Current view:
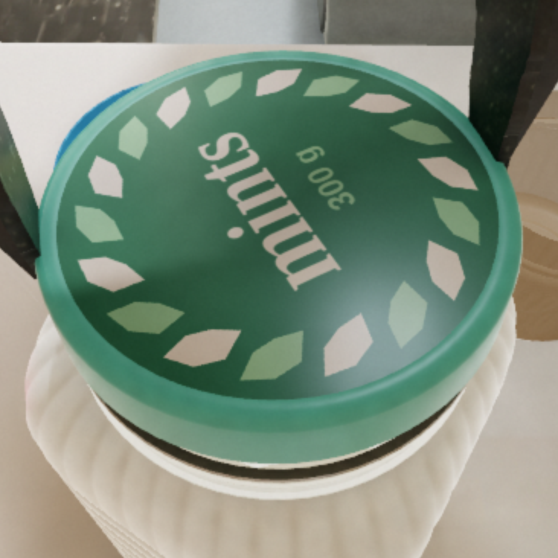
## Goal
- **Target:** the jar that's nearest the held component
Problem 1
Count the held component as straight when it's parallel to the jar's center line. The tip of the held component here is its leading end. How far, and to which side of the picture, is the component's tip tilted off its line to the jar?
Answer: 2° to the right
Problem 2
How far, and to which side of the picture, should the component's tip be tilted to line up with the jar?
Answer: 2° to the left
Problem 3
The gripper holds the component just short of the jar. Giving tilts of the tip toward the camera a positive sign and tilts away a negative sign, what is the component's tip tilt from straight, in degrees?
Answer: +5°
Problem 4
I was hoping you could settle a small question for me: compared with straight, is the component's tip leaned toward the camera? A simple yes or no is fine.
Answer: Yes
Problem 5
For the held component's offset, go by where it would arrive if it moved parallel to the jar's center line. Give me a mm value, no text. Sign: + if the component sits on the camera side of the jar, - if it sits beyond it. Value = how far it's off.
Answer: -1.2
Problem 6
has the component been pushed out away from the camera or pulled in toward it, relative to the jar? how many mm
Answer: pushed out away from the camera, 1.2 mm
